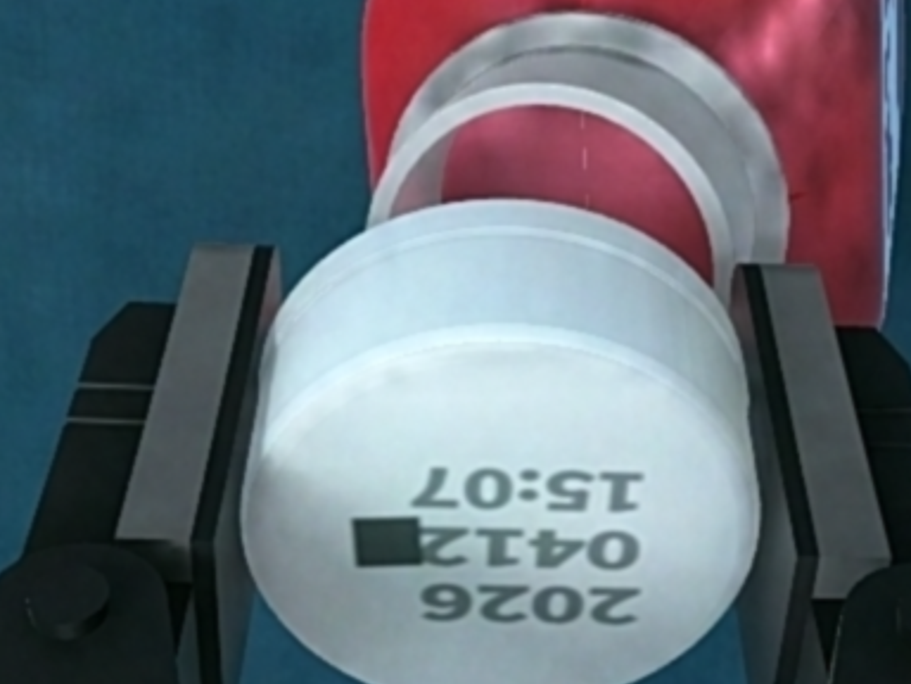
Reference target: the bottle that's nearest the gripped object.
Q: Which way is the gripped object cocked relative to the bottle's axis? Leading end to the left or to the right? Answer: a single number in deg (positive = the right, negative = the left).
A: -12

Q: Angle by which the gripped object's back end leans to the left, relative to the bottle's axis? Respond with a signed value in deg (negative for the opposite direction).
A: -12

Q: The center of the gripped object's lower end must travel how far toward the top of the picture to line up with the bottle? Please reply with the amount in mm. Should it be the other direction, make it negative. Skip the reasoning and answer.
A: 6.9

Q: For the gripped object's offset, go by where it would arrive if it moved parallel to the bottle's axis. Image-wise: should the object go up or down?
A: Up

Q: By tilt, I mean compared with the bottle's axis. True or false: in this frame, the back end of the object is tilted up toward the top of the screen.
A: False

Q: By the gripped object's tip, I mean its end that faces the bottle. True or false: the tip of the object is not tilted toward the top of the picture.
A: False
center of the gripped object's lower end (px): (503, 395)
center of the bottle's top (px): (546, 268)
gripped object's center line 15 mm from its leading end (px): (502, 525)
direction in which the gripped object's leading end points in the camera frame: [-0.04, -0.55, 0.84]
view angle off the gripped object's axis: 41 degrees
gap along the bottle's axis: 13.0 mm
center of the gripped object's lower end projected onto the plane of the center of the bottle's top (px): (536, 341)
